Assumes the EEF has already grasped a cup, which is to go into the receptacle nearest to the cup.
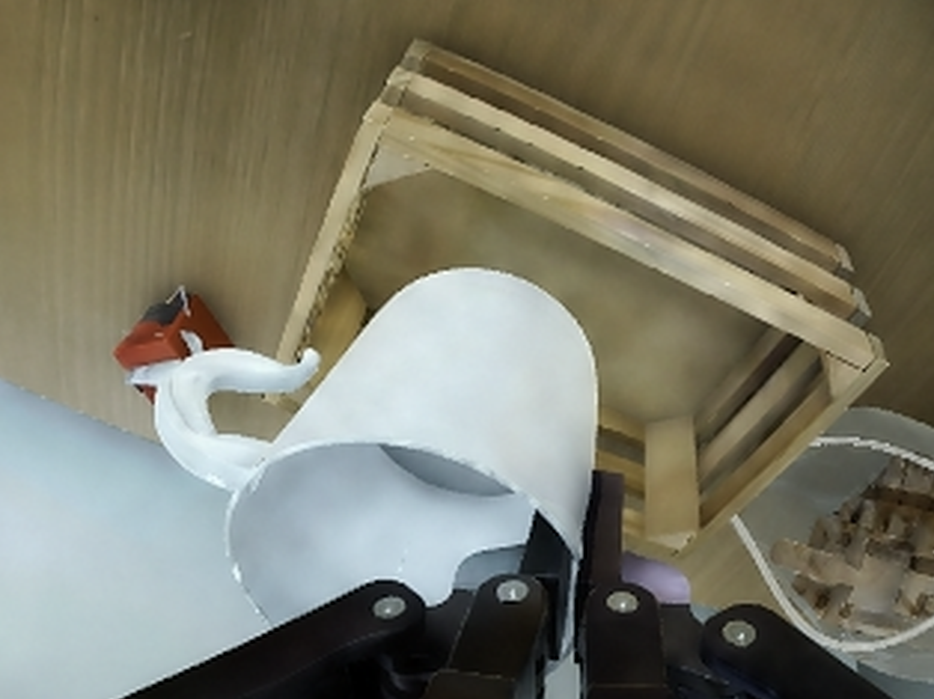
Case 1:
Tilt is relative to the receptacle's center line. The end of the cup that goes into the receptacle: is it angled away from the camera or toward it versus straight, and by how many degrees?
Away from the camera, 13°
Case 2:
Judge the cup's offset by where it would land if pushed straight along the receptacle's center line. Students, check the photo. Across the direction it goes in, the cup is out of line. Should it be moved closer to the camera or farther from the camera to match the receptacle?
Farther
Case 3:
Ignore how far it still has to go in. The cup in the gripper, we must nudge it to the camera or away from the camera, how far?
Away from the camera, 8 mm.
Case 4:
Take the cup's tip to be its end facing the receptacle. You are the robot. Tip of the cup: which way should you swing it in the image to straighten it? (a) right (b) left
b
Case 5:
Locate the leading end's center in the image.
[479, 375]
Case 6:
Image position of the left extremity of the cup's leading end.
[366, 354]
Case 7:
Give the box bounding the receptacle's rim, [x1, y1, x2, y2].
[278, 141, 868, 549]
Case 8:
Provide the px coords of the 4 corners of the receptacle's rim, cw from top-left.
[376, 141], [868, 371], [678, 549], [278, 395]
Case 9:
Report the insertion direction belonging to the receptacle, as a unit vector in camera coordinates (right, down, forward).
[0.17, -0.59, 0.79]
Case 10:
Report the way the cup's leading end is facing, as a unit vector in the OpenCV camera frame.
[0.22, -0.39, 0.89]
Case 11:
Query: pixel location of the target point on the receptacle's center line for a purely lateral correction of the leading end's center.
[558, 409]
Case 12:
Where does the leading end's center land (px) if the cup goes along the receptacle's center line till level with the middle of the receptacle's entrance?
[483, 356]
